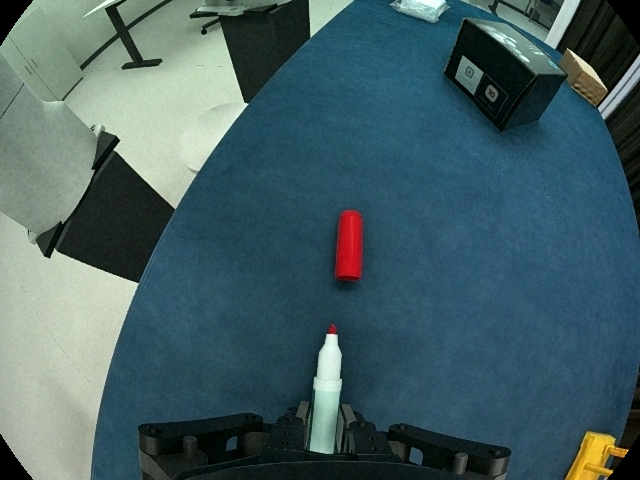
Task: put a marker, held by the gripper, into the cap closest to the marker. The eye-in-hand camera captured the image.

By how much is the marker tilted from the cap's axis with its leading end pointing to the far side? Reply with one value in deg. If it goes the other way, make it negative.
+2

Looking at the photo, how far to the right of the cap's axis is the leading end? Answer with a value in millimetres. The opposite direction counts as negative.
-8

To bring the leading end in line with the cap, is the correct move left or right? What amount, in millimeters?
right, 8 mm

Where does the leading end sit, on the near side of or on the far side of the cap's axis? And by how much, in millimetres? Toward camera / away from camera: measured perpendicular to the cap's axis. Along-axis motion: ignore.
Unclear from this view: somewhere between 12 mm to the near side and 2 mm to the far side. I'd look again from closer, or from another side.

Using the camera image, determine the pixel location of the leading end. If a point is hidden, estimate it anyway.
x=332, y=324

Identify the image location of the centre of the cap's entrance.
x=347, y=278

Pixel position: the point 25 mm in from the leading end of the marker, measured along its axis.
x=329, y=363

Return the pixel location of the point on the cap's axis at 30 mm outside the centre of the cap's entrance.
x=344, y=324

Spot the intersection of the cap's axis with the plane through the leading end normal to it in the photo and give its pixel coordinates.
x=344, y=324

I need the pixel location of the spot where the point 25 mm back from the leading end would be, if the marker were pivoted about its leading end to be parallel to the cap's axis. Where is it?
x=329, y=363

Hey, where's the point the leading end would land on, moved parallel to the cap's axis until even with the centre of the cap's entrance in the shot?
x=336, y=276
